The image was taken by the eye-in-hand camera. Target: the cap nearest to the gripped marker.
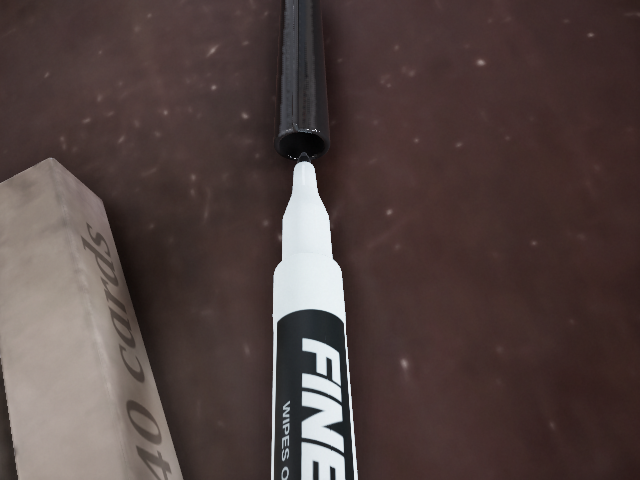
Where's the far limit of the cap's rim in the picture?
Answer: (302, 159)

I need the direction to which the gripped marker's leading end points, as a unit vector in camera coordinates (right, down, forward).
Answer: [-0.04, -0.70, 0.72]

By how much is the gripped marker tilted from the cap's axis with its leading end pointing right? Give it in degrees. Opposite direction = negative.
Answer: -1

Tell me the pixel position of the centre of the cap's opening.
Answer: (301, 146)

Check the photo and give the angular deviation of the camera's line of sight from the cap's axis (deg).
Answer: 55°

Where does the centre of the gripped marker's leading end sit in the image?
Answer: (303, 153)

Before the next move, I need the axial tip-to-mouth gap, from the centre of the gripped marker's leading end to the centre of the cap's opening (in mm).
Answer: 0.1 mm

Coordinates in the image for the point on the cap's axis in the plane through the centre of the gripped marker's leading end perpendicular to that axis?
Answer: (301, 146)

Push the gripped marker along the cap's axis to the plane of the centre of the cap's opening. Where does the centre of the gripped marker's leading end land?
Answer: (303, 152)

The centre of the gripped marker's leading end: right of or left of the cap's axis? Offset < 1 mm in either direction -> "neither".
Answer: neither

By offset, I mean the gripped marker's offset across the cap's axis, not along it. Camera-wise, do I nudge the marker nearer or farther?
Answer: nearer

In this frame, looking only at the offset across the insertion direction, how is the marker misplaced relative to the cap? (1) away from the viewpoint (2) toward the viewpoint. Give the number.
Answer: 1

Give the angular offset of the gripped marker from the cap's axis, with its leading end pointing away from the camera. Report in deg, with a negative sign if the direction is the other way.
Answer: 20

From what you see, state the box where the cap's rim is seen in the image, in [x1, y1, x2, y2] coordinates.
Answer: [279, 133, 324, 159]

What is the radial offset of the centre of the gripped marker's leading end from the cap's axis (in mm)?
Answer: 2.2 mm
